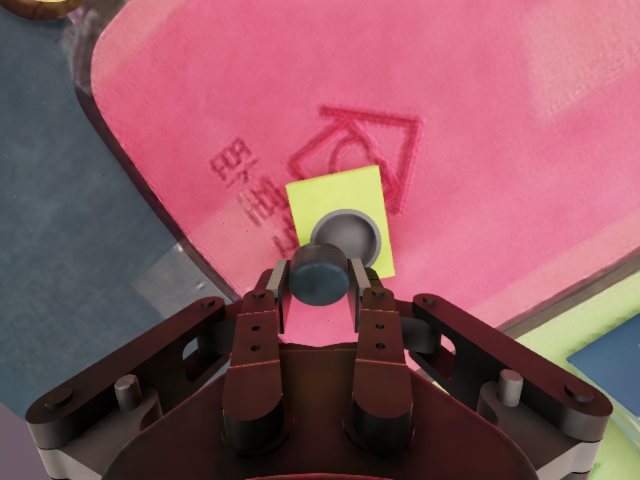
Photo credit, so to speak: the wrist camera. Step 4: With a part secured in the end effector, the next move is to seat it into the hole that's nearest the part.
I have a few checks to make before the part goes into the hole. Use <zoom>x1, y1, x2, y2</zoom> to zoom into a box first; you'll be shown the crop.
<zoom>230, 180, 410, 360</zoom>
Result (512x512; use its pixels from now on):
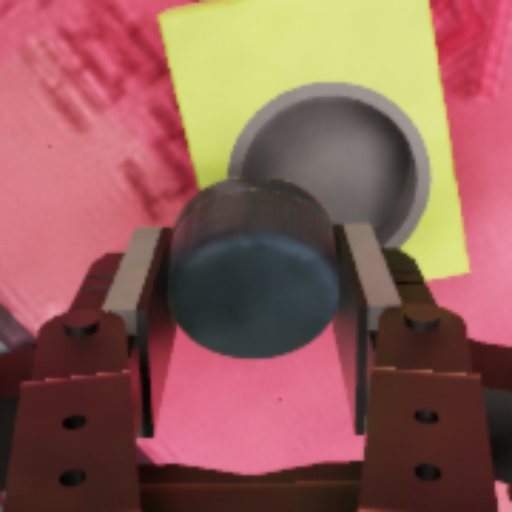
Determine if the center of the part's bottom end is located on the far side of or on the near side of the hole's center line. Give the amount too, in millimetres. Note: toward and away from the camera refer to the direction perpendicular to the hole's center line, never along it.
Far side, 7.5 mm
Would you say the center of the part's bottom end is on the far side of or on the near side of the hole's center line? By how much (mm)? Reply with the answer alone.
Far side, 7.5 mm
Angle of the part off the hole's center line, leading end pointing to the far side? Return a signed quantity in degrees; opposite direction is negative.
-18.9
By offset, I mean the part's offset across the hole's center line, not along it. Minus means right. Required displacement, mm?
-15.8 mm
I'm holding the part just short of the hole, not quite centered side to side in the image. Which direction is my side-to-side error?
Leftward.
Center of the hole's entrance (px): (328, 182)
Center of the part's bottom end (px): (253, 240)
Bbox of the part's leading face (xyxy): [171, 173, 335, 300]
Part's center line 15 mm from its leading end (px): (253, 294)
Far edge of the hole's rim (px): (333, 263)
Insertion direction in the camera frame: [0.02, -0.28, 0.96]
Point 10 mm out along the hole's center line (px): (332, 197)
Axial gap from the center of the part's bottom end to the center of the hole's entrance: 10.3 mm
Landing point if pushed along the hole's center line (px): (254, 222)
